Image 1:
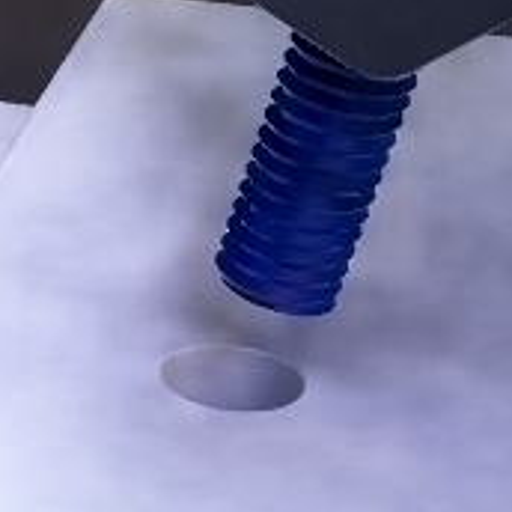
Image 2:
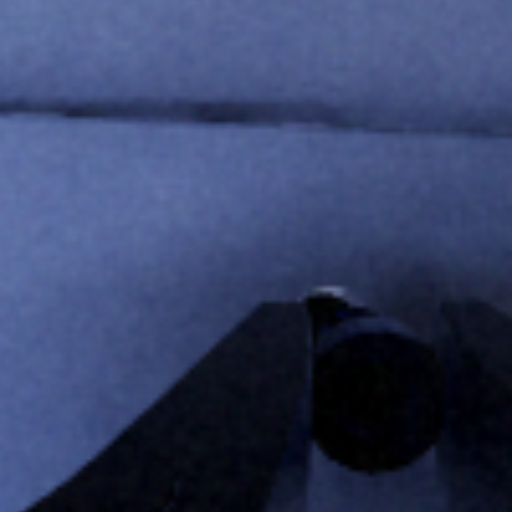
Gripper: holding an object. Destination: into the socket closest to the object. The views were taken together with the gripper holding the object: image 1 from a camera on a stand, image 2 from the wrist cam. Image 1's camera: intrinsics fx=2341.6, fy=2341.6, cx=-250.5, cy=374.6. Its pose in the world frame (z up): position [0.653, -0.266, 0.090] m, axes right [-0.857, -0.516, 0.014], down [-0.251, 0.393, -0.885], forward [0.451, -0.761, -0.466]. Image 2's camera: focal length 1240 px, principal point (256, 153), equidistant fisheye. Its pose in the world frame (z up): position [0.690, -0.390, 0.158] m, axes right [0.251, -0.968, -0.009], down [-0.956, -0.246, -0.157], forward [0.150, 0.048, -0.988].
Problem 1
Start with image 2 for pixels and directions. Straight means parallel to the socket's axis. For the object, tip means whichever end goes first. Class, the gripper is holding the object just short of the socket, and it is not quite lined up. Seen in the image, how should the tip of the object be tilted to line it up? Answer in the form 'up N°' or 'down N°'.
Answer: down 10.8°
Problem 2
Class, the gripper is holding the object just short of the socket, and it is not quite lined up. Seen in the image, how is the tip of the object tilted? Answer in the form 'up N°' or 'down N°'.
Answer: up 10.8°
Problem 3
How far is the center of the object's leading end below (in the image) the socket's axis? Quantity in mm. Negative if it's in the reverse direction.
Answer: 1.7
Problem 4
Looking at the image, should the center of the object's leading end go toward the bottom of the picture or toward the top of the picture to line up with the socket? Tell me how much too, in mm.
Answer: Up, 1.7 mm
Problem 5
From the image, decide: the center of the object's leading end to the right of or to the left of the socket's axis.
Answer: Right
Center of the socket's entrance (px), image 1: (232, 376)
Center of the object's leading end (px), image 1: (273, 284)
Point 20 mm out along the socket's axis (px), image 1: (268, 82)
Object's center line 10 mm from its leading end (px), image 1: (323, 144)
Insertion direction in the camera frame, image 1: [-0.01, 0.88, 0.47]
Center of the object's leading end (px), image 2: (352, 343)
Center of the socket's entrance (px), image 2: (328, 327)
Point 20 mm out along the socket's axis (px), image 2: (338, 324)
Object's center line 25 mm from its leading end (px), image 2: (373, 395)
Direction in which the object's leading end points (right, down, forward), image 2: [0.00, -0.03, 1.00]
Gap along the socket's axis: 5.7 mm
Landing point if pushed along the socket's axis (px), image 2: (349, 343)
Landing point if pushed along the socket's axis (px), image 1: (263, 364)
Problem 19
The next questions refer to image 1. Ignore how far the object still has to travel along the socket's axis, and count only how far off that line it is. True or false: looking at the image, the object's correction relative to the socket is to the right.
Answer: False
